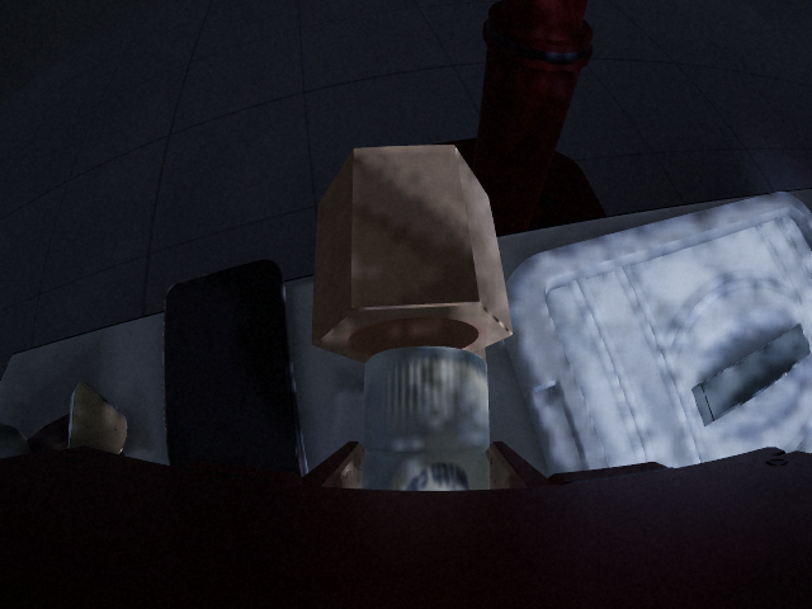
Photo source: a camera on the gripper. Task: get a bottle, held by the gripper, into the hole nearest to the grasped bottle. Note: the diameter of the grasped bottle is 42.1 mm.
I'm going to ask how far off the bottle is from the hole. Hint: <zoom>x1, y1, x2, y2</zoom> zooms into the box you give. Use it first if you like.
<zoom>280, 260, 580, 560</zoom>
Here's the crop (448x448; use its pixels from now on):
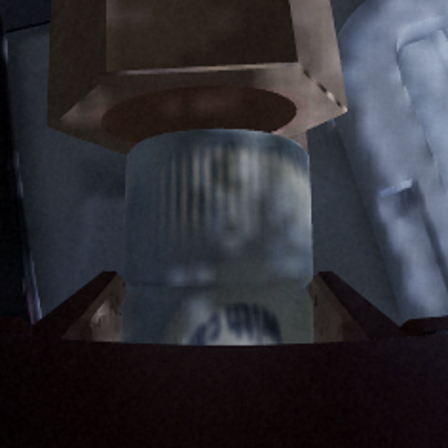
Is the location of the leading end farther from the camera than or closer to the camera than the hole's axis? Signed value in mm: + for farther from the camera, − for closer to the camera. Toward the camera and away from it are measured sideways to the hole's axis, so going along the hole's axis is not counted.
+4.6
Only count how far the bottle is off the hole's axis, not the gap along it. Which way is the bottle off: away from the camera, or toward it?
away
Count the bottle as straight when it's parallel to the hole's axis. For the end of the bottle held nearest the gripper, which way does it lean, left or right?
left
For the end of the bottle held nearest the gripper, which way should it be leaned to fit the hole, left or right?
right
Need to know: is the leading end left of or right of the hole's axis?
right
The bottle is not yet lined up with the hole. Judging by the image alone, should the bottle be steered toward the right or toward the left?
Toward the left
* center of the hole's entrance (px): x=199, y=121
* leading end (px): x=217, y=152
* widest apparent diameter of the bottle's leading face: 177 px
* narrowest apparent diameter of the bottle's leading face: 45 px
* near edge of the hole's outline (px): x=195, y=86
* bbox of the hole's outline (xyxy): [100, 85, 296, 147]
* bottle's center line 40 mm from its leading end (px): x=216, y=325
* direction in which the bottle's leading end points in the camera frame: [0.01, -0.92, 0.39]
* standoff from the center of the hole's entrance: 6.5 mm
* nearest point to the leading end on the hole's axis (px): x=200, y=148
